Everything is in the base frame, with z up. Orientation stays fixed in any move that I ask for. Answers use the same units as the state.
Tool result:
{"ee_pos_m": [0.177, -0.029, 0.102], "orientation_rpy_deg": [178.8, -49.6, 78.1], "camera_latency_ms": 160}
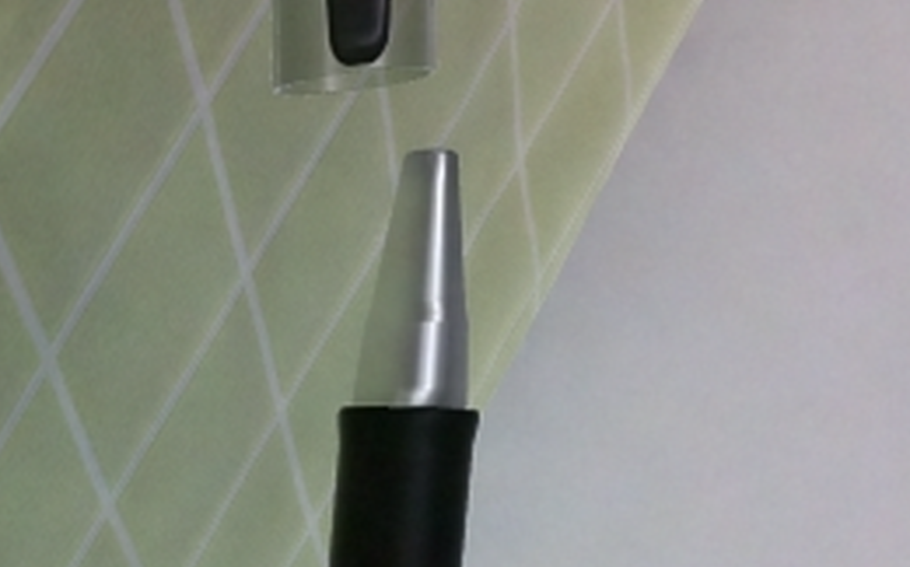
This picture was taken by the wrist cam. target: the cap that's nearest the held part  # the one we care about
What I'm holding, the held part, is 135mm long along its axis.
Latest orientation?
[178.8, -49.6, 78.1]
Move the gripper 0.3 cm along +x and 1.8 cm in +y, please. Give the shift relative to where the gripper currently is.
[0.003, 0.018, 0.000]
